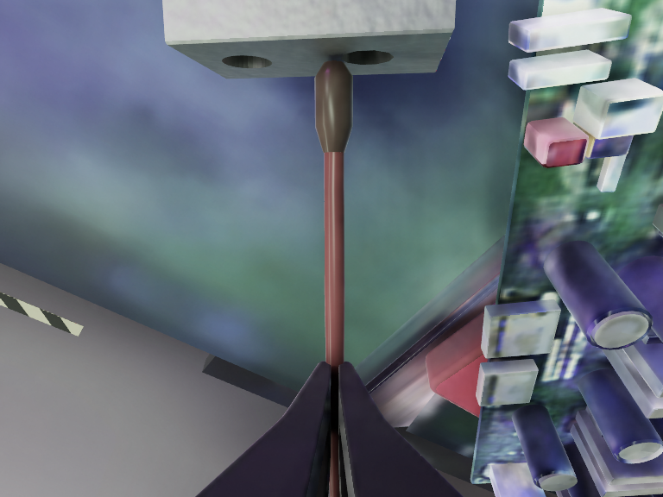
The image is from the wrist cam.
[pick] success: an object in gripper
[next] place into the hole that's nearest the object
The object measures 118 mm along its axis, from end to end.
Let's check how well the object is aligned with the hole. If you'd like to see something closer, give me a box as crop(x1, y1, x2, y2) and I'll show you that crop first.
crop(200, 10, 420, 230)
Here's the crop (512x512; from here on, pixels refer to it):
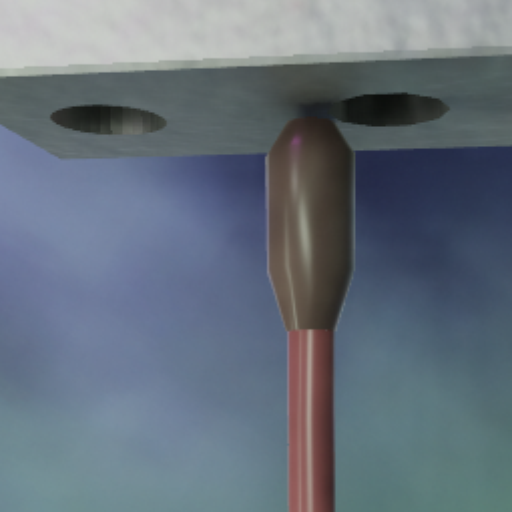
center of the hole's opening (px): (388, 110)
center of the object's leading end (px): (310, 123)
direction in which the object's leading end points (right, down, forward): [-0.01, -0.98, -0.17]
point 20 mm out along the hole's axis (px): (385, 318)
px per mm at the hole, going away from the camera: 2.8
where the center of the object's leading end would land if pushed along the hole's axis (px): (310, 109)
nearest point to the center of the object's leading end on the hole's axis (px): (388, 124)
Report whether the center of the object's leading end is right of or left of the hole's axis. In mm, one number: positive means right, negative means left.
-8
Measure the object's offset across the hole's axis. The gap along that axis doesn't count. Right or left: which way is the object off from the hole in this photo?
It's off to the left.
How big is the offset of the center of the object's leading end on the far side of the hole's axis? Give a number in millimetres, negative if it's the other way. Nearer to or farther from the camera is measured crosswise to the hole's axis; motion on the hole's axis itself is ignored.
-1
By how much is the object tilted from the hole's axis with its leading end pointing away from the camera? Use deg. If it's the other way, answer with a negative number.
0
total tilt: 0°
